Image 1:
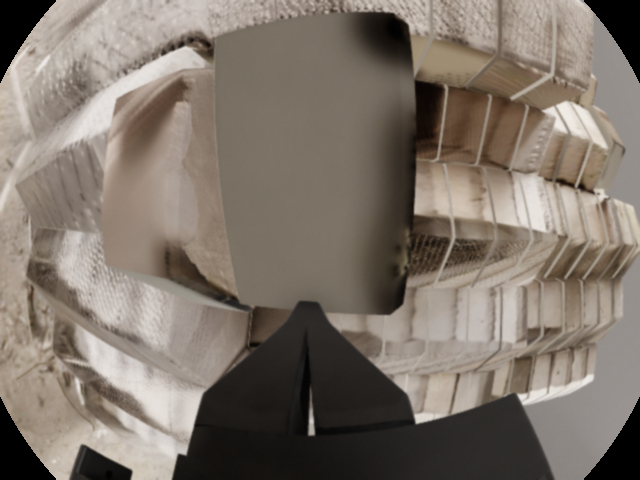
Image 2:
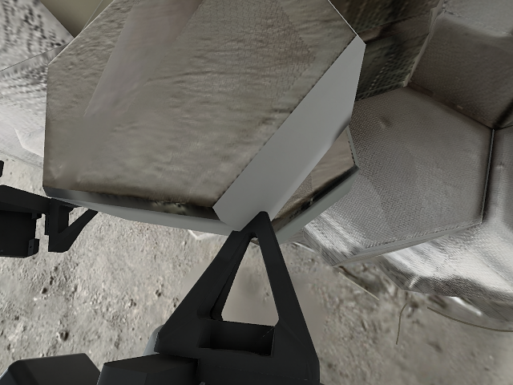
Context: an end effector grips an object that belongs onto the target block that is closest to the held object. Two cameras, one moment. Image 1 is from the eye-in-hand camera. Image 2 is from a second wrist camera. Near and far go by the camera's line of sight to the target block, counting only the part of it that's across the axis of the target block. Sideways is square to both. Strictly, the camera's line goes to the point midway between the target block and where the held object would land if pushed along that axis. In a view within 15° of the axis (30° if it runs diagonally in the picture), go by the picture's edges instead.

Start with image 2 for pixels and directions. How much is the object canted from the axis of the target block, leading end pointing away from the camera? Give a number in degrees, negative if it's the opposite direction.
-1
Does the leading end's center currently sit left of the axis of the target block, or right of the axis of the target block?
left
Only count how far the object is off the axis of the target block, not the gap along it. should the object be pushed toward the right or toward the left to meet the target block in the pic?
toward the right
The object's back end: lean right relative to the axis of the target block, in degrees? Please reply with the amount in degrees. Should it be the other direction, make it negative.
-1
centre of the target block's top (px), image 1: (254, 185)
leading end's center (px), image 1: (288, 161)
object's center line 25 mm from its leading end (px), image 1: (321, 160)
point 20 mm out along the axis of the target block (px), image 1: (277, 184)
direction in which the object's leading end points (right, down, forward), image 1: [-0.99, -0.02, 0.16]
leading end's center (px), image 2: (216, 122)
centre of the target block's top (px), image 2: (247, 133)
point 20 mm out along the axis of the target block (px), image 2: (242, 121)
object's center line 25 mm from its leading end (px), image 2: (203, 104)
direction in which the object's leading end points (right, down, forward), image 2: [0.24, 0.33, 0.91]
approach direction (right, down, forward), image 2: [0.22, 0.33, 0.92]
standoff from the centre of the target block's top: 33 mm
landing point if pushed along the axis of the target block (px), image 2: (228, 142)
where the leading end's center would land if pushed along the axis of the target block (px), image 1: (248, 163)
